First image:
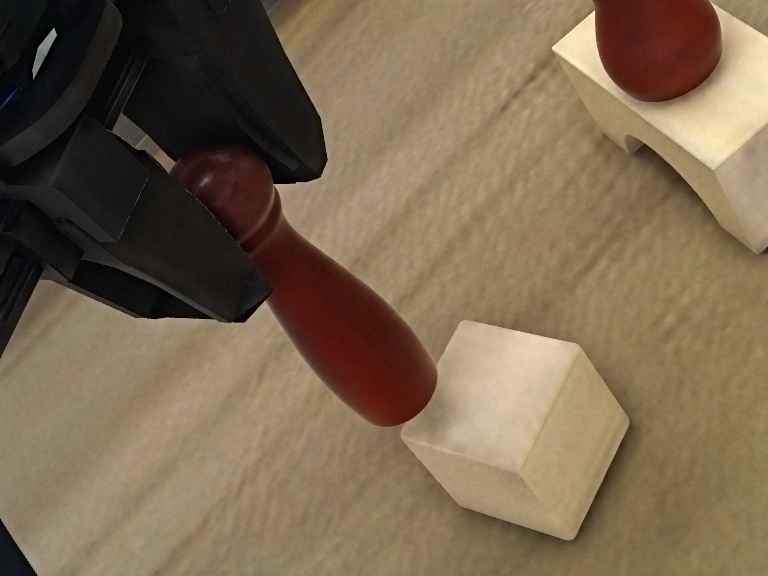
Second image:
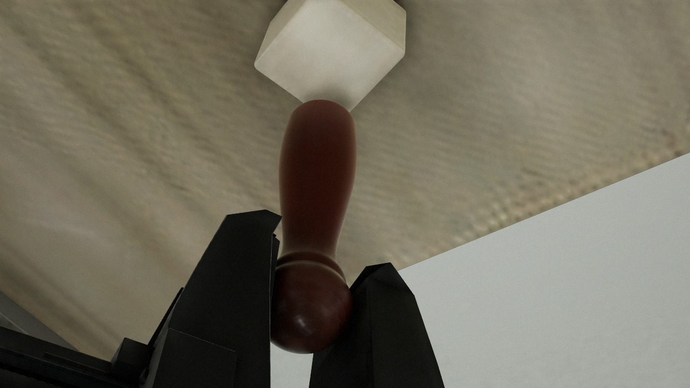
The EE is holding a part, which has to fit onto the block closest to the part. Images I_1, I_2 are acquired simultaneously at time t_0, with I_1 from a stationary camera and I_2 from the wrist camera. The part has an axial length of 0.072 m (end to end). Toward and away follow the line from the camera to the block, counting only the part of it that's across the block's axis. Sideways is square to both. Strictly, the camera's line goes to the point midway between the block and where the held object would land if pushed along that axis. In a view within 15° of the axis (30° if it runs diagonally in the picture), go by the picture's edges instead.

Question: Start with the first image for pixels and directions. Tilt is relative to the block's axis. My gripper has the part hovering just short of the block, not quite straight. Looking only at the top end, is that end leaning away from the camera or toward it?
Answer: Toward the camera.
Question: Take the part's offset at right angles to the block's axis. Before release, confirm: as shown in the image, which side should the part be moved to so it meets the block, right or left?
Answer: Right
